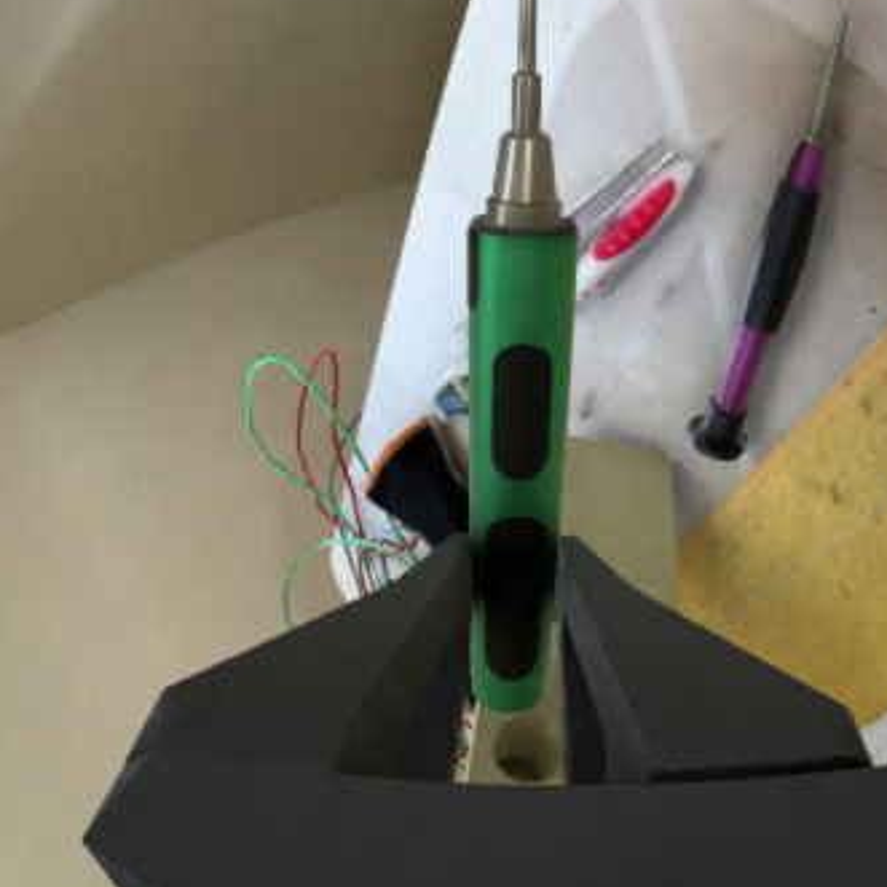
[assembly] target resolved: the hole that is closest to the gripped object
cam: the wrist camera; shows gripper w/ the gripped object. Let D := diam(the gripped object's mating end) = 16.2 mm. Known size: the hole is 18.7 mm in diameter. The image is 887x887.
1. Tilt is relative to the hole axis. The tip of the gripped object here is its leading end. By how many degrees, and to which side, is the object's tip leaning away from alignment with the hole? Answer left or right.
9 degrees, right

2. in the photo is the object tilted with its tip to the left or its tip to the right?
right

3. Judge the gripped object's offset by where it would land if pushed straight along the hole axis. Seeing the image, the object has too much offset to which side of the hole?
The left

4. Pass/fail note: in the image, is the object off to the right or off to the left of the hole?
Off to the left

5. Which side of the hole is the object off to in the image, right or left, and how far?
Left, 9.0 mm

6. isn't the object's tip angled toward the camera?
yes

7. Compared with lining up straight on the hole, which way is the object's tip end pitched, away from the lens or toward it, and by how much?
Toward the lens, 13°
